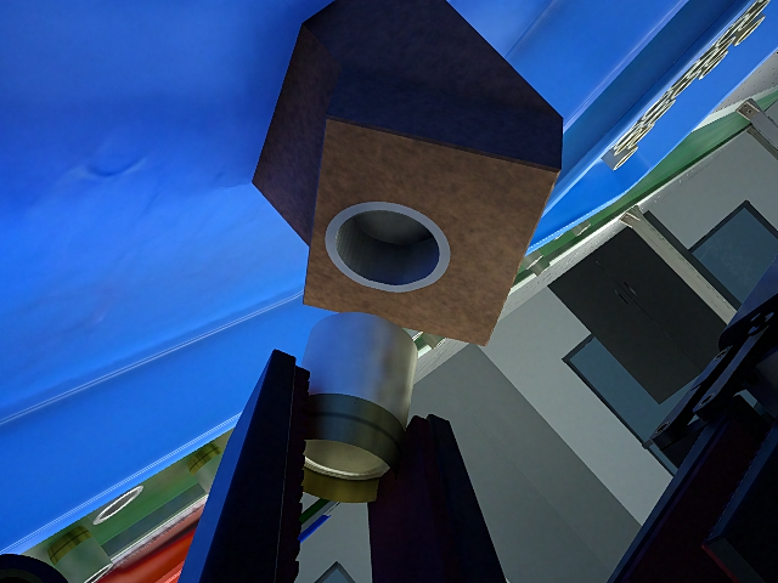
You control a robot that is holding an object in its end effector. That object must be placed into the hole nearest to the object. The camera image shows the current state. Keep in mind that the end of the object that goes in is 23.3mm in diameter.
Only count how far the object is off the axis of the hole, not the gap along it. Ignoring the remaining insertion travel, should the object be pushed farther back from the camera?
No.

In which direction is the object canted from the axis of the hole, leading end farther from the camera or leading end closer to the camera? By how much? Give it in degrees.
0°

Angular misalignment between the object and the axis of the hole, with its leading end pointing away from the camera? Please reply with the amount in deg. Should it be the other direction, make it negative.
0
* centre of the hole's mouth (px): (387, 249)
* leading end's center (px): (363, 346)
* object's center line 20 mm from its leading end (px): (345, 427)
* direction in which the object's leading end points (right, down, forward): [0.16, -0.74, 0.65]
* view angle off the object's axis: 53°

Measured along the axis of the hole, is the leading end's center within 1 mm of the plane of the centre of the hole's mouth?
no
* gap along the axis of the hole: 2.6 cm
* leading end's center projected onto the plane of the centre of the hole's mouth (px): (384, 258)
